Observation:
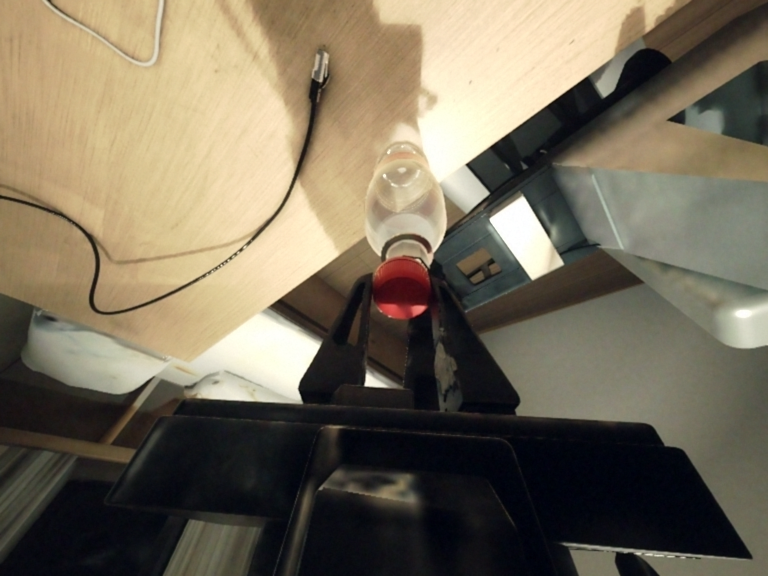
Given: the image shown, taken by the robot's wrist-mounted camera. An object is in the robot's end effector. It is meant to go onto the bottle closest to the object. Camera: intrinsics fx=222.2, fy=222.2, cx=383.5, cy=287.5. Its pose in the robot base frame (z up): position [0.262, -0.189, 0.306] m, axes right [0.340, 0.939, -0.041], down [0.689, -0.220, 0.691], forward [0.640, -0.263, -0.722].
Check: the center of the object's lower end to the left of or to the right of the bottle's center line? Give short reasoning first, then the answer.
Leading end at (401, 280), bottle at (407, 272)
Gap along the axis ≈ 6.6 mm
Pushed straight on, it lands at (401, 273)
Its miss has a component of 6.4 px to the left
Scale that way ≈ 1.72 px/mm
Offset = 6.4 / 1.72 = 3.7 mm
=> left
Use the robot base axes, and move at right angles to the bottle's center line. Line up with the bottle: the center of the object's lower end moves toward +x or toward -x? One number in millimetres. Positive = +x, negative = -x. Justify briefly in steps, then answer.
Move to the right ≈ 3.7 mm, along [0.25, 0.97, 0.00]
Move further from the camera ≈ -0.4 mm, along [0.97, -0.25, 0.00]
x: 3.7 × 0.25 + -0.4 × 0.97 = 0.5 mm
=> 0.5
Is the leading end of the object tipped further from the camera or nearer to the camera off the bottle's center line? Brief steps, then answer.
If it were straight, the object would be seen about 42° from end-on
It's seen about 32° from end-on
Its back end leans 42 - 32 = 10° nearer to the camera, so its leading end points further from the camera
=> further
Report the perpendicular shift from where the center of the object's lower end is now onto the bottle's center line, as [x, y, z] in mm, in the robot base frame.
[0.6, 3.7, 0.0]
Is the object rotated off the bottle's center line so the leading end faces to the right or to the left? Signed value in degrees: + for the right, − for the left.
0
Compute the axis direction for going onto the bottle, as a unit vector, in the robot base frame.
[0.00, 0.00, -1.00]
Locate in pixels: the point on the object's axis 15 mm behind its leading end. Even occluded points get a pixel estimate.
(401, 296)
